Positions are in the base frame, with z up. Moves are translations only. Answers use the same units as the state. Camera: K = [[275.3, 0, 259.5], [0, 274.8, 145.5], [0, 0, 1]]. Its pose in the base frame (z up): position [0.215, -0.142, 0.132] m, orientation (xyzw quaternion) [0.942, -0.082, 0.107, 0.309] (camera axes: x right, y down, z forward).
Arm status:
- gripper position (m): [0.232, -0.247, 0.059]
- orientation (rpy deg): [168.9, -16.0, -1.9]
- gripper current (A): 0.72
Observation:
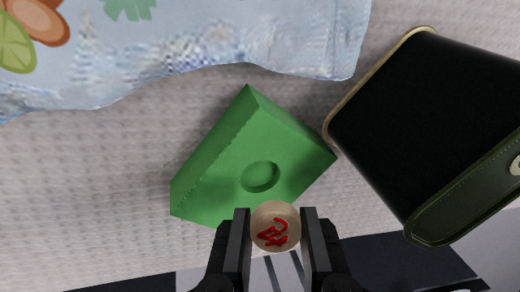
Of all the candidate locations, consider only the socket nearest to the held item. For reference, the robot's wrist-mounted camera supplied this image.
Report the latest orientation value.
[168.9, -16.0, -1.9]
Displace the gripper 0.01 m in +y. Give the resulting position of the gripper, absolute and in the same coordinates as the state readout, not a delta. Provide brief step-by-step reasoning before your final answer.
Now at [0.232, -0.247, 0.059]
Move by [0.000, 0.010, 0.000]
x: 0.232 + 0.000 = 0.232
y: -0.247 + 0.010 = -0.237
z: 0.059 + 0.000 = 0.059
Answer: [0.232, -0.237, 0.059]
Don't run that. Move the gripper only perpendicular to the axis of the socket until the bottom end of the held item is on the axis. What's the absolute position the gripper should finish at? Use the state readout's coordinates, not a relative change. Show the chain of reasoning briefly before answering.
Now at [0.232, -0.247, 0.059]
Move by [0.002, -0.006, 0.000]
x: 0.232 + 0.002 = 0.234
y: -0.247 - 0.006 = -0.253
z: 0.059 + 0.000 = 0.059
Answer: [0.234, -0.253, 0.059]
